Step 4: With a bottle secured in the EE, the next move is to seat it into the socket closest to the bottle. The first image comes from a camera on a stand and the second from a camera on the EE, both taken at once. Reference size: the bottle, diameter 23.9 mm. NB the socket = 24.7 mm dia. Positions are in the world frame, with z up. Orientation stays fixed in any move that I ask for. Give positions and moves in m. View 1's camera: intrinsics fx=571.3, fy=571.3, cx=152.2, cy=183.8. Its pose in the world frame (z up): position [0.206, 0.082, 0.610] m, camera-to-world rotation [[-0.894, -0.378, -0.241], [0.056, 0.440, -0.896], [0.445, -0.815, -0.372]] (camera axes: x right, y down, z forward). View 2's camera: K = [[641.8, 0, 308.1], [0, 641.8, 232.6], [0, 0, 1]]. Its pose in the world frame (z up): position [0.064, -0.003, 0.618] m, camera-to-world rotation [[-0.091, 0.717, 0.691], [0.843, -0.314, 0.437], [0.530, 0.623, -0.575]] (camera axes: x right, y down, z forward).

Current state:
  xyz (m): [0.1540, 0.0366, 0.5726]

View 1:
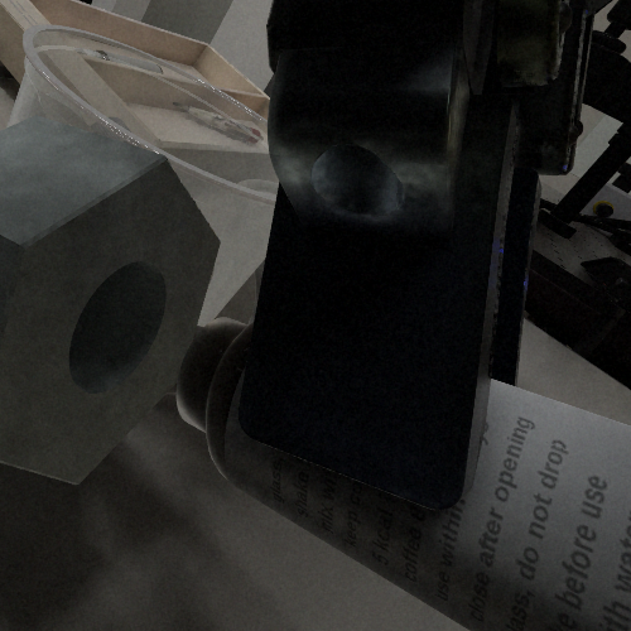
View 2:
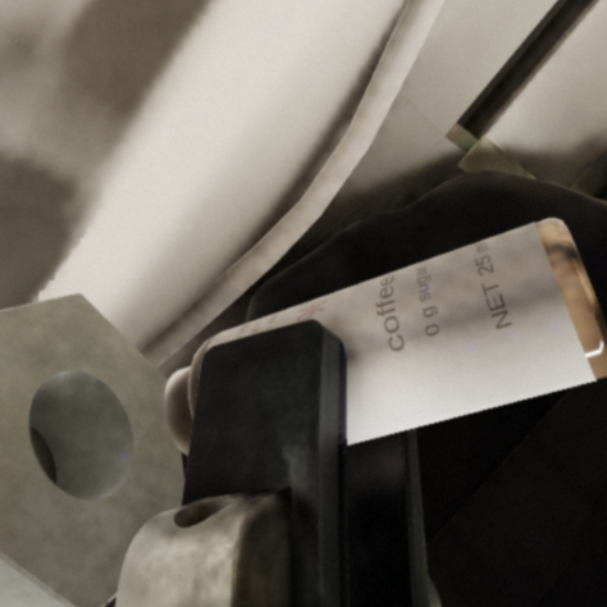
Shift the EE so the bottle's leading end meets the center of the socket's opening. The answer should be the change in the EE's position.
[0.0092, -0.0170, -0.0110]
